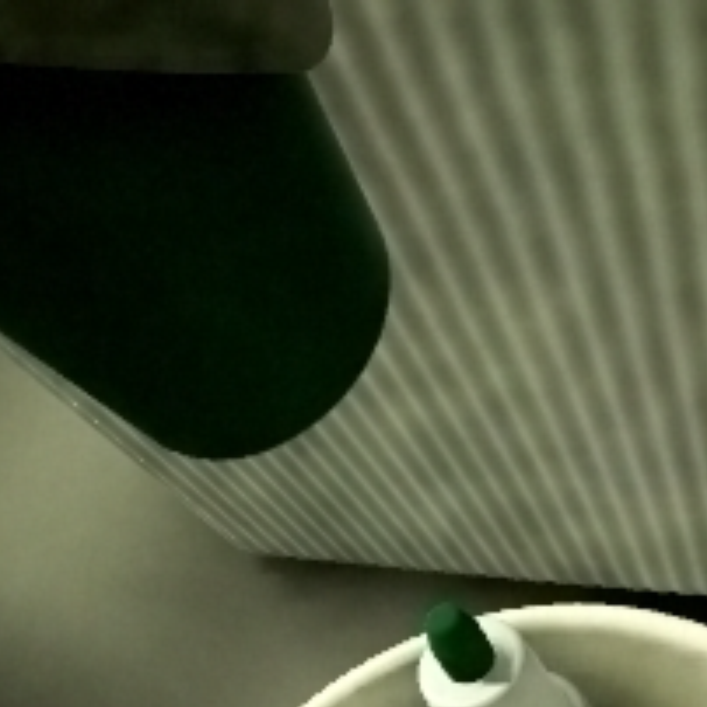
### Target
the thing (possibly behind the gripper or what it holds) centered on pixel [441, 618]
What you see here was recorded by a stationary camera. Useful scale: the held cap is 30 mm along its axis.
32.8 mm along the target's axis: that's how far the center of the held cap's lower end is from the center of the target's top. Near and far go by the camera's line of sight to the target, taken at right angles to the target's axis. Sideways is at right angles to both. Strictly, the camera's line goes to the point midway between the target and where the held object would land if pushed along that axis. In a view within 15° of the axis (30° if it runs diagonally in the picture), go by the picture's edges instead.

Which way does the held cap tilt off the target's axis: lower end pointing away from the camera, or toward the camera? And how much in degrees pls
Away, 5°
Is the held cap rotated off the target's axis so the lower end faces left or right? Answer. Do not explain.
Right
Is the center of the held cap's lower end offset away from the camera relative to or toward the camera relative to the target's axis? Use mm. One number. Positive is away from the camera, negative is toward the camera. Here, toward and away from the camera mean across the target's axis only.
-2.2
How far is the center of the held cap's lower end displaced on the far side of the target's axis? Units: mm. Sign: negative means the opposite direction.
-2.2
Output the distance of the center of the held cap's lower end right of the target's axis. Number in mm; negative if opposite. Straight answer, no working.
1.2
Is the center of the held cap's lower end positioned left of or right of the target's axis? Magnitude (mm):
Right, 1.2 mm
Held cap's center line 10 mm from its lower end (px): [115, 158]
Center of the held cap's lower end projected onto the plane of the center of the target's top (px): [464, 626]
